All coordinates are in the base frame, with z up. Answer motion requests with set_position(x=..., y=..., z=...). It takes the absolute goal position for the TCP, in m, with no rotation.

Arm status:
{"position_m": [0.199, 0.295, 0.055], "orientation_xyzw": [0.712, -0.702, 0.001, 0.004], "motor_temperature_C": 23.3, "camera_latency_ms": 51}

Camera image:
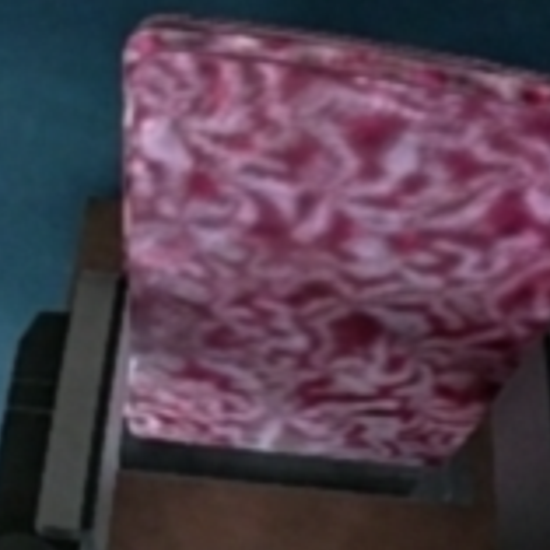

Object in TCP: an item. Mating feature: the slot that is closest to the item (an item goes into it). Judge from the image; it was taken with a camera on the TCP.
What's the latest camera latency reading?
51 ms
